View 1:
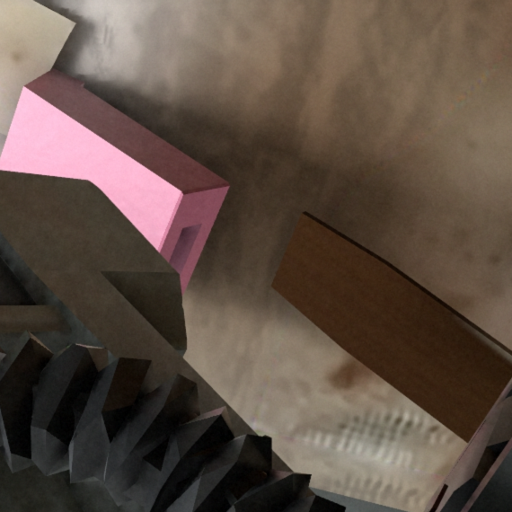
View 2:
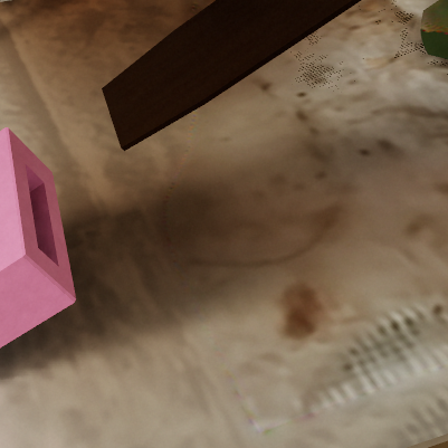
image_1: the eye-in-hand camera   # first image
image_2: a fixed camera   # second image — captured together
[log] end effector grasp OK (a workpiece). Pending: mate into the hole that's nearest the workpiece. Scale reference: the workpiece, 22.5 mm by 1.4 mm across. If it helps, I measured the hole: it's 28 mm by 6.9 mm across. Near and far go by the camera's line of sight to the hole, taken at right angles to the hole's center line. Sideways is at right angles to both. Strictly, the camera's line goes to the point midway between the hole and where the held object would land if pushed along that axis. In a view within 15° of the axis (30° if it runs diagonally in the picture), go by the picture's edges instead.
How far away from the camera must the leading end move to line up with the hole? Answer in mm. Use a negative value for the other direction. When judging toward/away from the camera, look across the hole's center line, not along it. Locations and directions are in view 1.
5.7

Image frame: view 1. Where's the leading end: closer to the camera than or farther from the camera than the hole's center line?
Closer

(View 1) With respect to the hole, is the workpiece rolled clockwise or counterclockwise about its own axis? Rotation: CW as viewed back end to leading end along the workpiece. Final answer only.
Counterclockwise

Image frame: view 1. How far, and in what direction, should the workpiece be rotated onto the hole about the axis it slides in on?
10 degrees clockwise

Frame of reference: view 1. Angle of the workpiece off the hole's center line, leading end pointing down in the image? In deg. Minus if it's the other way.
-3

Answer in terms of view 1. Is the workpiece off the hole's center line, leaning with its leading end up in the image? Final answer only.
Yes

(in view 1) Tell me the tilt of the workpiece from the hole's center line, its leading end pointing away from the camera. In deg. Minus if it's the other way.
0

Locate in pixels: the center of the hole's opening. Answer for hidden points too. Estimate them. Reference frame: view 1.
(169, 281)

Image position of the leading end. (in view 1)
(287, 249)

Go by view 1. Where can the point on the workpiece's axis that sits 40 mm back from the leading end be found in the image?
(444, 365)

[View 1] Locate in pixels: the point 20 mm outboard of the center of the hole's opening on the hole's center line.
(243, 333)

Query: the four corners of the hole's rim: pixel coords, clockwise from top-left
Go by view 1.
(182, 228), (202, 223), (156, 331), (136, 338)

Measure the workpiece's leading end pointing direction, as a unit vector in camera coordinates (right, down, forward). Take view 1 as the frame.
[-0.79, -0.57, 0.22]

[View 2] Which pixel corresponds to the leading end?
(112, 119)

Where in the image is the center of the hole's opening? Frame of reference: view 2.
(41, 213)

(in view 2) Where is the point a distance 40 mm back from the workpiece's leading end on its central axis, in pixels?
(274, 6)

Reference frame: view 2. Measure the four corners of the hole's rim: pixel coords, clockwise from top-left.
(25, 163), (44, 182), (58, 266), (38, 247)

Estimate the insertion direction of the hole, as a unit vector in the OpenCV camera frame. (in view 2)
[-0.79, 0.48, 0.38]

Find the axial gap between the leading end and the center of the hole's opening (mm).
19.6 mm

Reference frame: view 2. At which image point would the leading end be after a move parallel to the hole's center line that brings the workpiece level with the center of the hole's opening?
(42, 168)

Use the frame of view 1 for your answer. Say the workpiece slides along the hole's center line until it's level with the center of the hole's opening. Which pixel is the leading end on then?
(212, 199)

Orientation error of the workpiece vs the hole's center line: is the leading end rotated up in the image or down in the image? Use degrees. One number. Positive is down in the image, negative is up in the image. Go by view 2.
0
